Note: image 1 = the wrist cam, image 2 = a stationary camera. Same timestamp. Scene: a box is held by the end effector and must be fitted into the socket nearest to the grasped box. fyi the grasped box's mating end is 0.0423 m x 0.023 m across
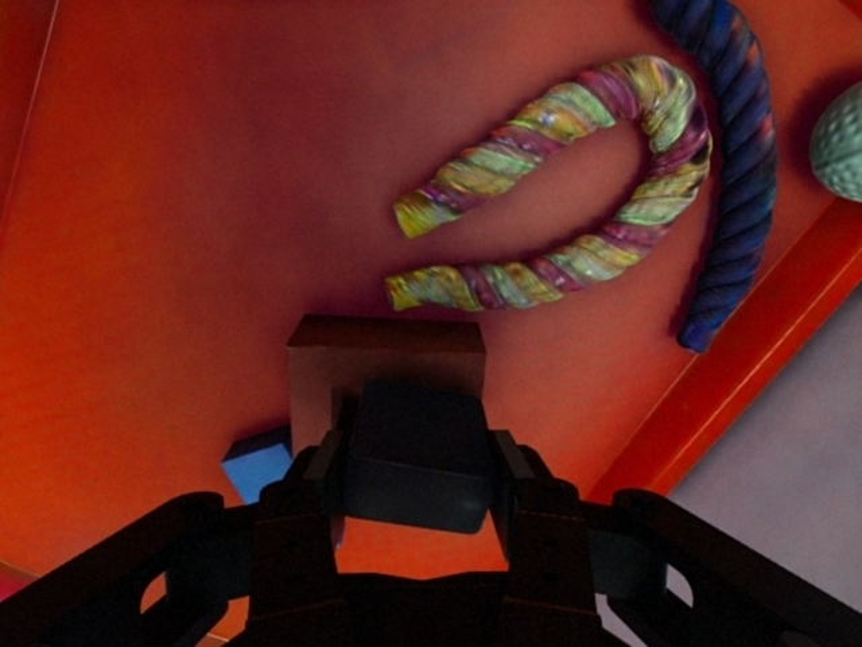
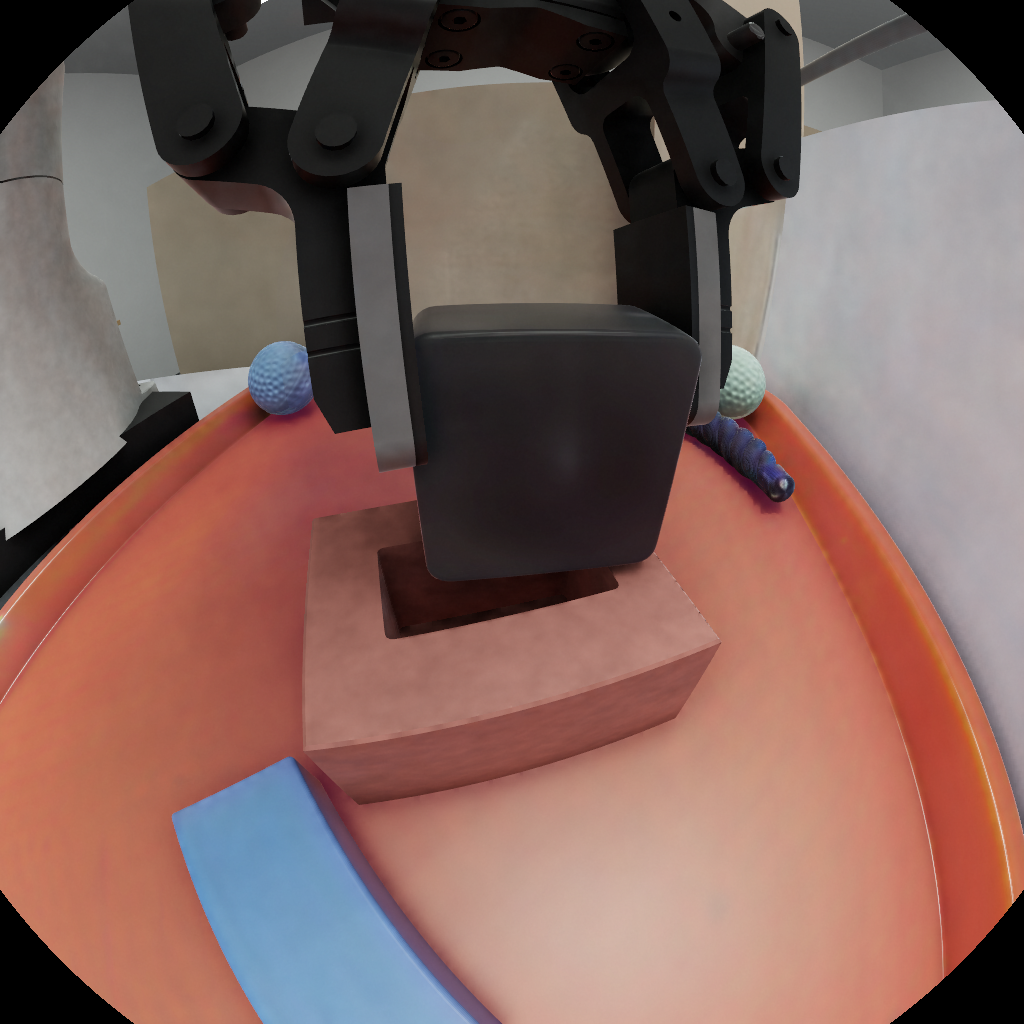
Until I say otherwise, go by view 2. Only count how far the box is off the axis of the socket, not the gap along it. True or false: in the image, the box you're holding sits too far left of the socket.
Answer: False
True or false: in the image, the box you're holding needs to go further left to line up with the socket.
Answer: True
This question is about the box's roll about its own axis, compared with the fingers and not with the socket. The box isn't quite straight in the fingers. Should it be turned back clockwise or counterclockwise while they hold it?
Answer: It should be turned back counterclockwise, 11 degrees.
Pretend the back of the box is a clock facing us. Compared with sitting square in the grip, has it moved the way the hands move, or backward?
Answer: It has moved the way the hands move, 11°.
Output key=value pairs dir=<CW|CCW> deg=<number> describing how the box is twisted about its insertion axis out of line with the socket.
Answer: dir=CW deg=8
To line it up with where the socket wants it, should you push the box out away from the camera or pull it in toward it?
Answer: Pull in
